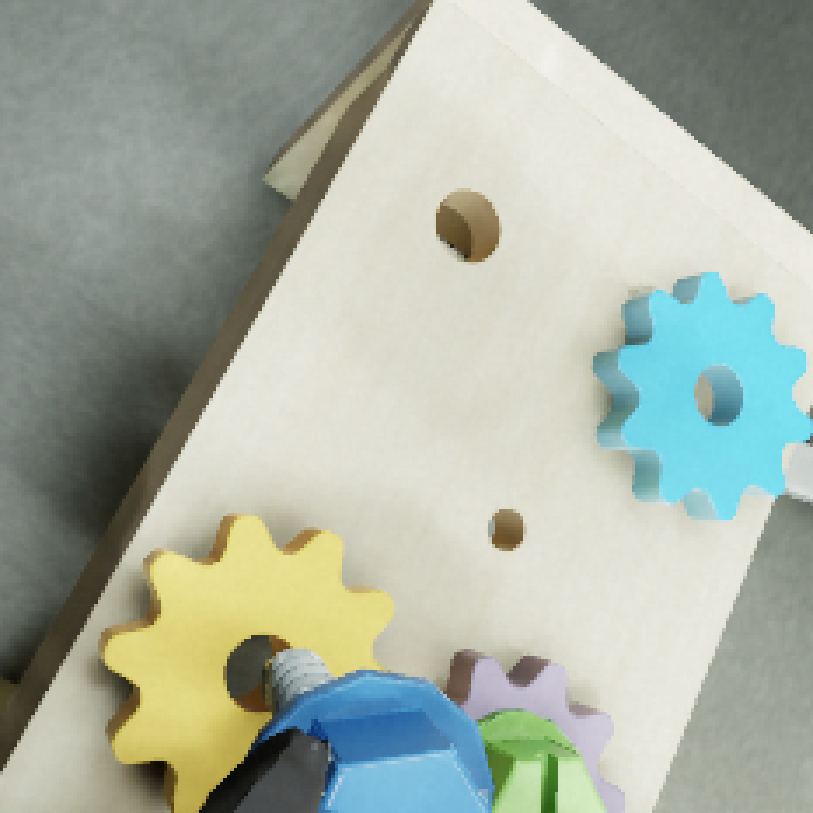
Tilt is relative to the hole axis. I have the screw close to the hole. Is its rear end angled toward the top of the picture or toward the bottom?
Bottom

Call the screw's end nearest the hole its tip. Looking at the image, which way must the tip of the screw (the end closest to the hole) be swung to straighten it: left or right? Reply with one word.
left

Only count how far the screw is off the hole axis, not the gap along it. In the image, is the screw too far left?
No

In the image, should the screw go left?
Yes

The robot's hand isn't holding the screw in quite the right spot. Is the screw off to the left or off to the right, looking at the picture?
It's off to the right.

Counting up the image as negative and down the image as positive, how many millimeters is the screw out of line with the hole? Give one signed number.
+1.0 mm
